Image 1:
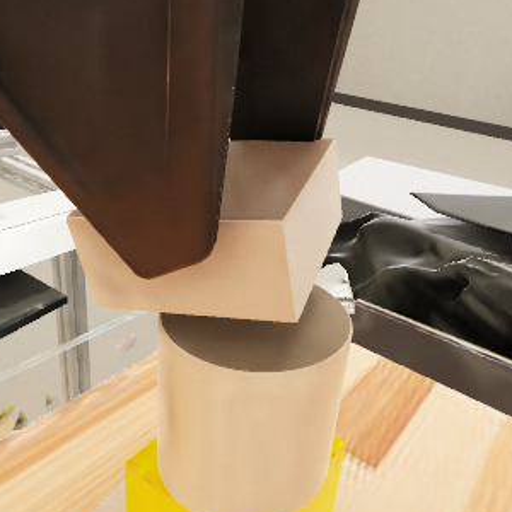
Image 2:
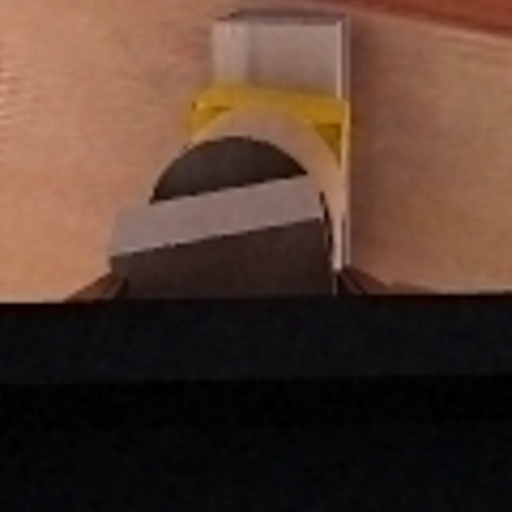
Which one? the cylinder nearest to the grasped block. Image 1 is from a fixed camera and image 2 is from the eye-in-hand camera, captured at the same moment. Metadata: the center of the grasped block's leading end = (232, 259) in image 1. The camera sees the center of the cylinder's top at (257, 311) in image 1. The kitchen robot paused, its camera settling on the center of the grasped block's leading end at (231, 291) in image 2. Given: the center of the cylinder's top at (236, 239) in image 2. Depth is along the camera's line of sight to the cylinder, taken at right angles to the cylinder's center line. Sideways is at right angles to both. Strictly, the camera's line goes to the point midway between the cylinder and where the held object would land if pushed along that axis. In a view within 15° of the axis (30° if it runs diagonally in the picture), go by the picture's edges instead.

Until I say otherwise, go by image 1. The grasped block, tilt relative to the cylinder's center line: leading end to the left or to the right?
right
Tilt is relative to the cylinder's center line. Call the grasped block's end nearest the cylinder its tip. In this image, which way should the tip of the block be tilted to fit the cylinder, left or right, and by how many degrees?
Left, 13 degrees
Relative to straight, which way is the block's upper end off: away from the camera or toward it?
Its upper end is off toward the camera.
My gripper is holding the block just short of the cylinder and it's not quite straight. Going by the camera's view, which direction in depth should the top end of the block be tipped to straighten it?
Away from the camera
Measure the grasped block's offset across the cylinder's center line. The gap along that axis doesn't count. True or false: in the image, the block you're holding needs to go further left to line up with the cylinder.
False
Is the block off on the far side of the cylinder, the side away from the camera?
Yes
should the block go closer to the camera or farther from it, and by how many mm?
closer to the camera, 2 mm
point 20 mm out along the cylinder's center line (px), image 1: (269, 191)
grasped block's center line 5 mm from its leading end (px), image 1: (226, 230)
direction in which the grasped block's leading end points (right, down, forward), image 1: [0.11, 0.88, 0.46]
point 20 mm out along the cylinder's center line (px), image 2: (214, 280)
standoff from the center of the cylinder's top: 8 mm
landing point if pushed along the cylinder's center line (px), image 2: (239, 274)
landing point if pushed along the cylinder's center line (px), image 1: (229, 303)
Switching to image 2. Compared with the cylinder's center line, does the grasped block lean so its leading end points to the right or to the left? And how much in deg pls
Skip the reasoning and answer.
left, 13°
